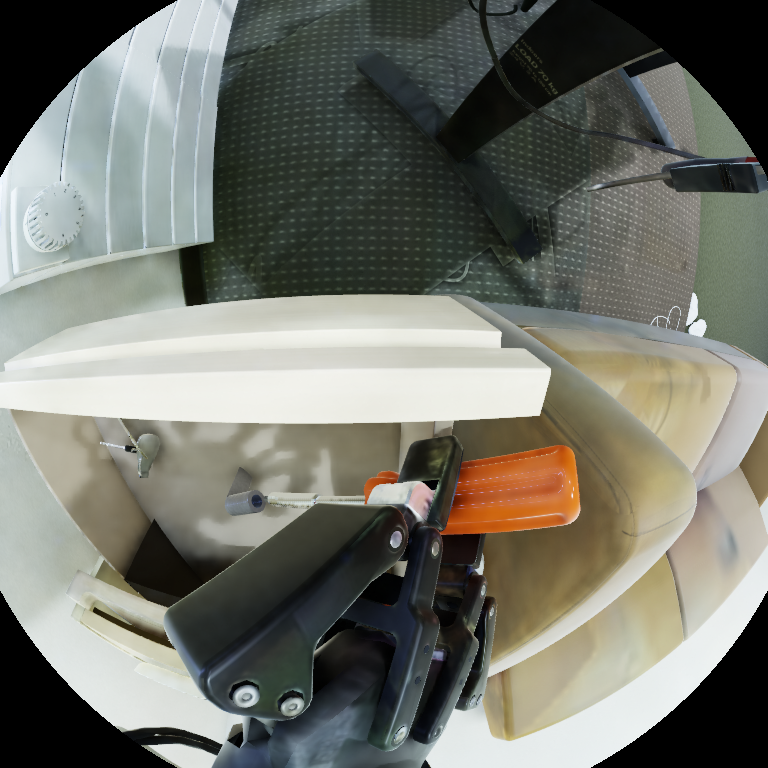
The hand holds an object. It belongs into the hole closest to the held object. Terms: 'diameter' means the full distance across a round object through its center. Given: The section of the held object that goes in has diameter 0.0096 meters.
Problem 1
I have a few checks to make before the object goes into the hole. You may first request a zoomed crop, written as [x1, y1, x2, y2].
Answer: [230, 440, 330, 540]
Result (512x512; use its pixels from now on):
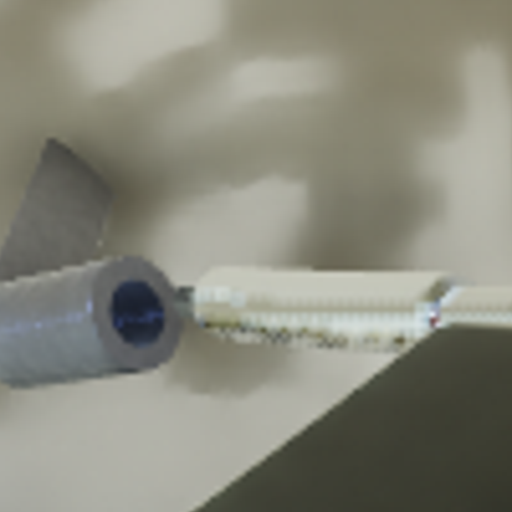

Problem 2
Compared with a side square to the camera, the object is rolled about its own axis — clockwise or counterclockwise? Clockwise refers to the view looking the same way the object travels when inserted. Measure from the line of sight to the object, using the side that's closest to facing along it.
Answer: counterclockwise

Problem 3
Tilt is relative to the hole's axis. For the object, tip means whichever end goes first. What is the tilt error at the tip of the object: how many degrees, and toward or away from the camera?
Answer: 9.7° away from the camera

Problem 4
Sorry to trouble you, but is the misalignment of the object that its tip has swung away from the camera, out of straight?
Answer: Yes

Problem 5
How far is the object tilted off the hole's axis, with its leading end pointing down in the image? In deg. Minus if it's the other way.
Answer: -8.3

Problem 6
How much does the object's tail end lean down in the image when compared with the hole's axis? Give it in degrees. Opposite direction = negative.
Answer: 8.3

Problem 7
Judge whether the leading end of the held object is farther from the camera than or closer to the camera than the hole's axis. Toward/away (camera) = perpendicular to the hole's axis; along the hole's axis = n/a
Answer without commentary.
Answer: closer

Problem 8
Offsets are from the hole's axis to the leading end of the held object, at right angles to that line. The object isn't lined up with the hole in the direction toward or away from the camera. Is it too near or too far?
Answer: Too near

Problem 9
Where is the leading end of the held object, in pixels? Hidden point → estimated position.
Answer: (173, 299)

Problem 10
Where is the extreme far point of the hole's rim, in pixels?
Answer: (163, 308)

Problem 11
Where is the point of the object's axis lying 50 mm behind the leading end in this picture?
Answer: (398, 313)

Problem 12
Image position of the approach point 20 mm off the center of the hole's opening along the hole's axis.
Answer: (223, 296)

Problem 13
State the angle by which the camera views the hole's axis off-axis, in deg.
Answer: 38.2 deg

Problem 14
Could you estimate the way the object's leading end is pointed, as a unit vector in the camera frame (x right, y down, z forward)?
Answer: [-0.80, 0.24, 0.55]

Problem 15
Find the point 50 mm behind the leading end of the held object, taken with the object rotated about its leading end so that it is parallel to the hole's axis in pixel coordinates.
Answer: (435, 241)

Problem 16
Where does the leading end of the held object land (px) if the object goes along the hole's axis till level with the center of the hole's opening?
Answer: (115, 310)
